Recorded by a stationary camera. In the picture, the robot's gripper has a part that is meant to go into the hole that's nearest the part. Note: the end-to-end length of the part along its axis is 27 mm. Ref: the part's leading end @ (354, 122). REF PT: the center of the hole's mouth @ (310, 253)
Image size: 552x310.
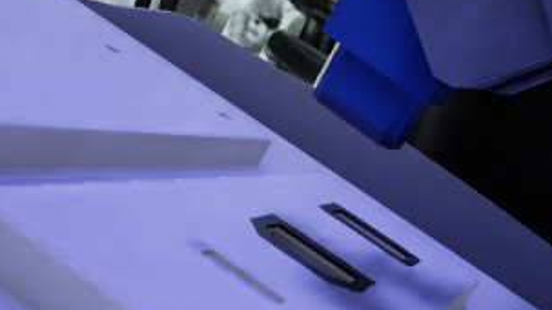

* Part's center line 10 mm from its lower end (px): (384, 72)
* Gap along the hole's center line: 24.2 mm
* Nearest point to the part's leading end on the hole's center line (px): (377, 137)
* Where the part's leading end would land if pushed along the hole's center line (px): (288, 239)
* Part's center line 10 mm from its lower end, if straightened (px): (384, 71)

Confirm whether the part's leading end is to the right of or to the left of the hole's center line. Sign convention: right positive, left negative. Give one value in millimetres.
-4.5

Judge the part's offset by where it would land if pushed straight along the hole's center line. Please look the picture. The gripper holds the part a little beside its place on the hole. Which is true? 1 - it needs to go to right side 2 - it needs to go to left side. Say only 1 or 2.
1

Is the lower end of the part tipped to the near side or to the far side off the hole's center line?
Far side
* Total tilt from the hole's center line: 5°
